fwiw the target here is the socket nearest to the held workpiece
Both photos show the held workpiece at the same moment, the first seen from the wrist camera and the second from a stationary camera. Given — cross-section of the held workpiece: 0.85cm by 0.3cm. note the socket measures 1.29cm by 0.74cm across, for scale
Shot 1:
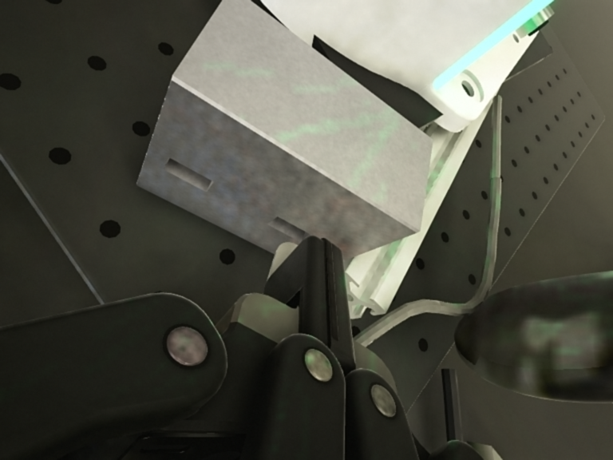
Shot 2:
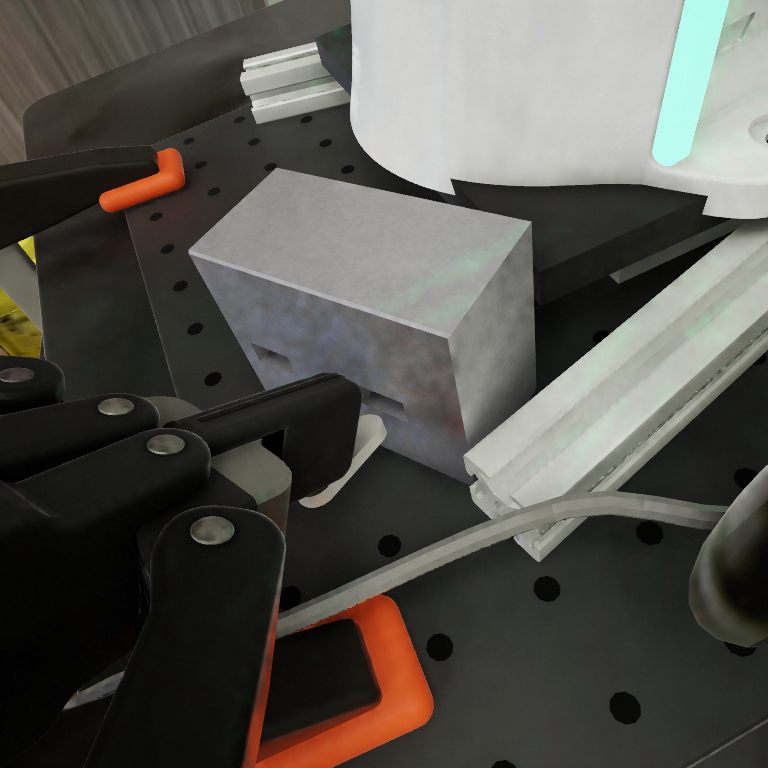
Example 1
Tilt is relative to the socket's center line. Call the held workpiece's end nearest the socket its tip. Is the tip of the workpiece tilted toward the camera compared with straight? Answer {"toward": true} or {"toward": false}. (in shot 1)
{"toward": false}
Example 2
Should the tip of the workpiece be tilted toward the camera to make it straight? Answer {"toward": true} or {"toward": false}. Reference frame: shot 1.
{"toward": true}
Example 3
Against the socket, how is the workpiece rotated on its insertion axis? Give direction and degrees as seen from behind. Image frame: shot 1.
Anticlockwise 15°
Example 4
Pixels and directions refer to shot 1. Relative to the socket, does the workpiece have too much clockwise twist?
No.
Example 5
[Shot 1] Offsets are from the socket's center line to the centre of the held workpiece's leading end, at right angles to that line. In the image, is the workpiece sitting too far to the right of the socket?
Yes
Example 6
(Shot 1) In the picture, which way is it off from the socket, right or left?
right
